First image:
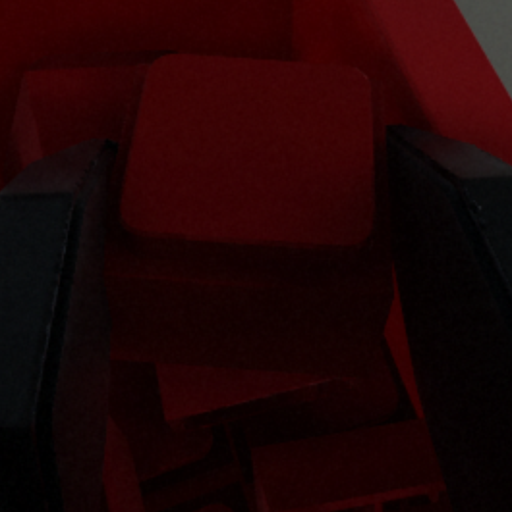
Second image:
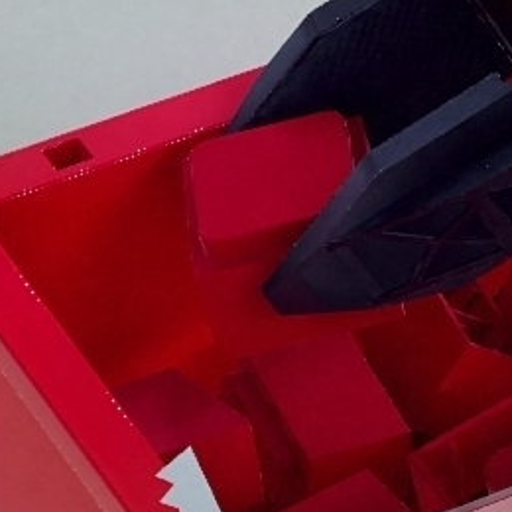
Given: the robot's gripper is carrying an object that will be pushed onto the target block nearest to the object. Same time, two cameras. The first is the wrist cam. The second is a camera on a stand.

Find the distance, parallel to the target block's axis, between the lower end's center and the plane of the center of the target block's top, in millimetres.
24.9 mm
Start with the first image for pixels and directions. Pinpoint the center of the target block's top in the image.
(252, 332)
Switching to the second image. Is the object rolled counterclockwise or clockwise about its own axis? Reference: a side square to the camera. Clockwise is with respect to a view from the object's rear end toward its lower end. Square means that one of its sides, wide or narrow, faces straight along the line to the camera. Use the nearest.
Clockwise
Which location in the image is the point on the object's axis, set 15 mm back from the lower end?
(283, 212)
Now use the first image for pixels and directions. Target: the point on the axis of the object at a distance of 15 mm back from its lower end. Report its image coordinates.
(250, 186)
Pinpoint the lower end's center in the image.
(247, 257)
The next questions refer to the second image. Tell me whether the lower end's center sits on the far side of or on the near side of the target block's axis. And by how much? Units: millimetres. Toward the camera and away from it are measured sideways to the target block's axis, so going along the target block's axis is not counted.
Near side, 0.5 mm
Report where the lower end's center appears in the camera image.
(304, 279)
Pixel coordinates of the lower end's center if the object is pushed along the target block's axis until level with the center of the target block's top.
(302, 388)
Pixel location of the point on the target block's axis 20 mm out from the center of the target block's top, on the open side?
(326, 299)
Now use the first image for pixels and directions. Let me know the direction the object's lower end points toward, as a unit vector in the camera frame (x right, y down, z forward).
[-0.04, 0.68, 0.73]
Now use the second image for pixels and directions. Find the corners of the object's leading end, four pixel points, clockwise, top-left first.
(207, 242), (385, 199), (405, 318), (221, 362)
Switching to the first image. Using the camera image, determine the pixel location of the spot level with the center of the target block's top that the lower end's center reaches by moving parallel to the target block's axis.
(253, 309)
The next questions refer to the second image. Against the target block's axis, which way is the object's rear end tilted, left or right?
Left
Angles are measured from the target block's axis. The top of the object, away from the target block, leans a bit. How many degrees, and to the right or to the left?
14° to the left
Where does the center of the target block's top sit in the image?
(323, 386)
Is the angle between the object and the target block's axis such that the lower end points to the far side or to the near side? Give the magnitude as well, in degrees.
Near side, 1°
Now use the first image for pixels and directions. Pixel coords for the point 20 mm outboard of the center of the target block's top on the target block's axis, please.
(247, 295)
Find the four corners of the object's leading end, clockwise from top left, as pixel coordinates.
(146, 156), (364, 172), (370, 379), (106, 359)
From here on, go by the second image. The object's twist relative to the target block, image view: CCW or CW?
CW
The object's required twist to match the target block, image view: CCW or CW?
CCW
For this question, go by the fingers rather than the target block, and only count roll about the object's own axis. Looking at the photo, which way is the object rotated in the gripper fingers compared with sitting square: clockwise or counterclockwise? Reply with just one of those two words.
clockwise
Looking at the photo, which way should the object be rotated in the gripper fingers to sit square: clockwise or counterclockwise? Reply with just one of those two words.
counterclockwise
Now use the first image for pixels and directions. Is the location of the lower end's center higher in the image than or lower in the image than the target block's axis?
Higher
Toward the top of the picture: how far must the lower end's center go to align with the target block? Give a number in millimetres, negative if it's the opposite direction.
-3.7
